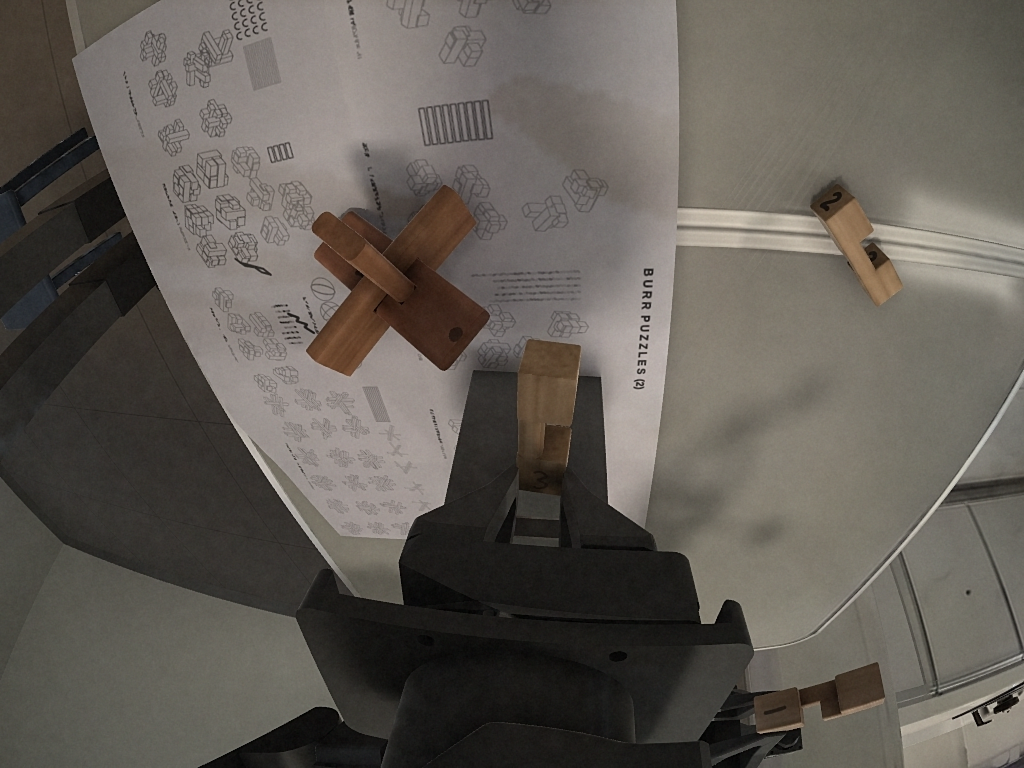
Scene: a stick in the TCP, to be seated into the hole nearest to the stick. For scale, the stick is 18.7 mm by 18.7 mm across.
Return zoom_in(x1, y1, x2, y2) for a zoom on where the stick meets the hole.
zoom_in(410, 360, 610, 560)
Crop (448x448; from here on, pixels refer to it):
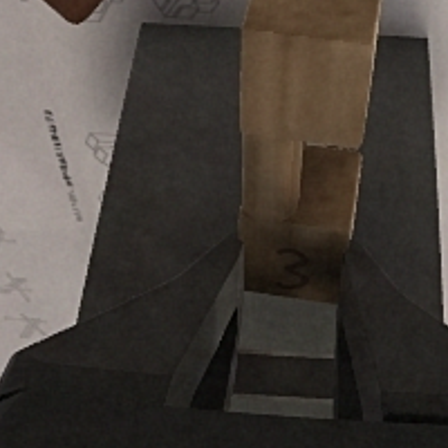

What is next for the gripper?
Turn the stick 6° counterclockwise, as seen from its back end. Then push it straight in.

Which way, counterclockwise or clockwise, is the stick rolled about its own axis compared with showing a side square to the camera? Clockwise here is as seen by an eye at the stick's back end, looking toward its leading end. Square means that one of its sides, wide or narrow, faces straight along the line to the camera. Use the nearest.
Clockwise

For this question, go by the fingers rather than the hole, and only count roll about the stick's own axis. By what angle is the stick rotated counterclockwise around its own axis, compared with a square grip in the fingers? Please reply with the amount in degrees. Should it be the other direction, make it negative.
-5
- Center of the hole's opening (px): (291, 305)
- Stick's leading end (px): (296, 259)
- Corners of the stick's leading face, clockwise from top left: (254, 213), (353, 227), (340, 307), (236, 292)
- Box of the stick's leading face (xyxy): [236, 213, 353, 307]
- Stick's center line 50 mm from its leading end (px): (311, 56)
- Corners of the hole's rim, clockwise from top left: (240, 258), (347, 264), (345, 354), (231, 347)
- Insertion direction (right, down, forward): [0.01, 0.74, 0.67]
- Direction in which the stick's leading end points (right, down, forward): [0.00, 0.74, 0.67]
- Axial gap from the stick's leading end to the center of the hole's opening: 15 mm
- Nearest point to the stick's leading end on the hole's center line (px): (294, 257)
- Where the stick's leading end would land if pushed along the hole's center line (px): (293, 306)
